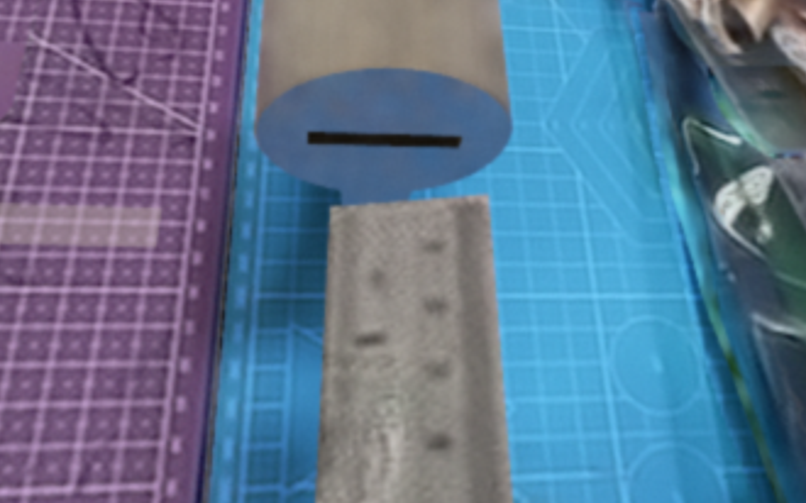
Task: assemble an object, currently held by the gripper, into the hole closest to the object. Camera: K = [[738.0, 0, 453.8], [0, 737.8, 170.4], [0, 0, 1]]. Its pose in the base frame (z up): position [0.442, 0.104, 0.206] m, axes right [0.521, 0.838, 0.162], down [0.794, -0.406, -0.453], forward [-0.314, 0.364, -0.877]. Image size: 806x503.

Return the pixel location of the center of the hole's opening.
(385, 140)

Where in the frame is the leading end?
(409, 202)

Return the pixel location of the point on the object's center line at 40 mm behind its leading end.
(412, 458)

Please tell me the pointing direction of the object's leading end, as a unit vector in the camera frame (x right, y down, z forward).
[-0.04, -0.85, 0.53]

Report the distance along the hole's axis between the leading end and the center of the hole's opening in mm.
20 mm

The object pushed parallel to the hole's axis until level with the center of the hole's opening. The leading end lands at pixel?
(405, 98)

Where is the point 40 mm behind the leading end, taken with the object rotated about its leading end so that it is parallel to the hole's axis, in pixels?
(418, 461)

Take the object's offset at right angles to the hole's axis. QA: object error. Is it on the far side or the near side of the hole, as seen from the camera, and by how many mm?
Near side, 15 mm

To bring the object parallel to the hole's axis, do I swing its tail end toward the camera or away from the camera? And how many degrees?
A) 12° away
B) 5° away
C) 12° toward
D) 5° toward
B

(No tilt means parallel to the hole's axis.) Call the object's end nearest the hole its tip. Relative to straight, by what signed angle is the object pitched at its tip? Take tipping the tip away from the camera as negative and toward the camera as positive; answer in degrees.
-5°

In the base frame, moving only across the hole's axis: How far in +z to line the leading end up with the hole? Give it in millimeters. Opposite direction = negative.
-15

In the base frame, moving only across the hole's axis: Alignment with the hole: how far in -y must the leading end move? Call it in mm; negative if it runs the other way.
2

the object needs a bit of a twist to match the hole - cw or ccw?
cw

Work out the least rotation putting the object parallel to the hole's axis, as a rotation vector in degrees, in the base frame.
[2, 4, 2]

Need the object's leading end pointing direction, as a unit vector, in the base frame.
[-0.86, 0.50, -0.09]
